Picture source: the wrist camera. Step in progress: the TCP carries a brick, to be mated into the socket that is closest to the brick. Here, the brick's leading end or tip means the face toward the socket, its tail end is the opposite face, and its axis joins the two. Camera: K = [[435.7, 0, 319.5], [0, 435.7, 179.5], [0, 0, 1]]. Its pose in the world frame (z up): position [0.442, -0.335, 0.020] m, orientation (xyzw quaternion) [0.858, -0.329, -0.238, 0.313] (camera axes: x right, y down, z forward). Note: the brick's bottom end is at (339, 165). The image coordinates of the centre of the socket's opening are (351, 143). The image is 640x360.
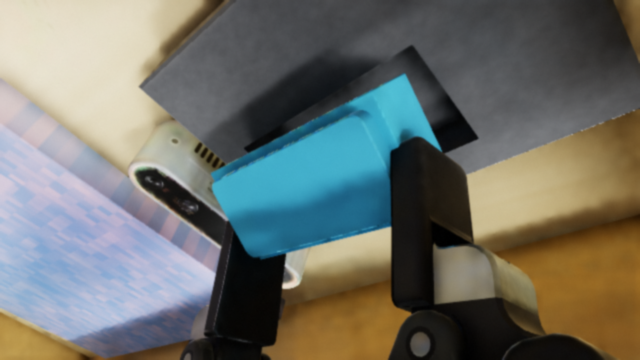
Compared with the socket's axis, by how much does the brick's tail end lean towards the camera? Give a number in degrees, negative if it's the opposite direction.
13
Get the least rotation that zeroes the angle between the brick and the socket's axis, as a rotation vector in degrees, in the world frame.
[26, 3, 0]
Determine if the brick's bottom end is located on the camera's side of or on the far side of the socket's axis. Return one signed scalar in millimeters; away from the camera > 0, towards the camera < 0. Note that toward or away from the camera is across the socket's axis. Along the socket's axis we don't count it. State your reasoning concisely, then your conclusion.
Leading end at (339, 165), socket at (351, 143)
Gap along the axis ≈ 12.3 mm
Pushed straight in, it lands at (345, 140)
Its miss has a component of 2.0 px towards the camera
Scale that way ≈ 2.36 px/mm
Offset = 2.0 / 2.36 = 0.8 mm
Final answer: -0.8
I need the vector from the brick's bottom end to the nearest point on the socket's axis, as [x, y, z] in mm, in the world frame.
[0.5, -2.2, 0.0]
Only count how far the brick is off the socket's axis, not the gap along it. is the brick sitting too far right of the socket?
no
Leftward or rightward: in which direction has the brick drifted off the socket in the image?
Leftward
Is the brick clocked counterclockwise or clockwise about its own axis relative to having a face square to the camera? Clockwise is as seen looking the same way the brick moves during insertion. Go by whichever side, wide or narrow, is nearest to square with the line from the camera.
Clockwise
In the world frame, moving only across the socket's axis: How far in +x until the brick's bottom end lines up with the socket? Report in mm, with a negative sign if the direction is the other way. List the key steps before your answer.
Move right ≈ 2.1 mm, along [0.58, -0.82, 0.00]
Move away from the camera ≈ 0.9 mm, along [-0.82, -0.58, 0.00]
x: 2.1 × 0.58 + 0.9 × -0.82 = 0.5 mm
Final answer: 0.5
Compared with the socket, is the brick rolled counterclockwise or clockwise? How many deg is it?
Clockwise, 1°
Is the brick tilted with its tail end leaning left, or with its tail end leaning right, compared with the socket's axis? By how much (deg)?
Left, 23°
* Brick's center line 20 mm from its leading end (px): (302, 192)
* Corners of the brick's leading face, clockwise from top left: (249, 152), (404, 72), (457, 183), (292, 232)
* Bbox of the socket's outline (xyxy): [243, 44, 479, 210]
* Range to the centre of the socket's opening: 14.2 cm
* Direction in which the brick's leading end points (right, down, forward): [0.53, -0.39, 0.76]
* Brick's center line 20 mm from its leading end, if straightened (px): (326, 215)
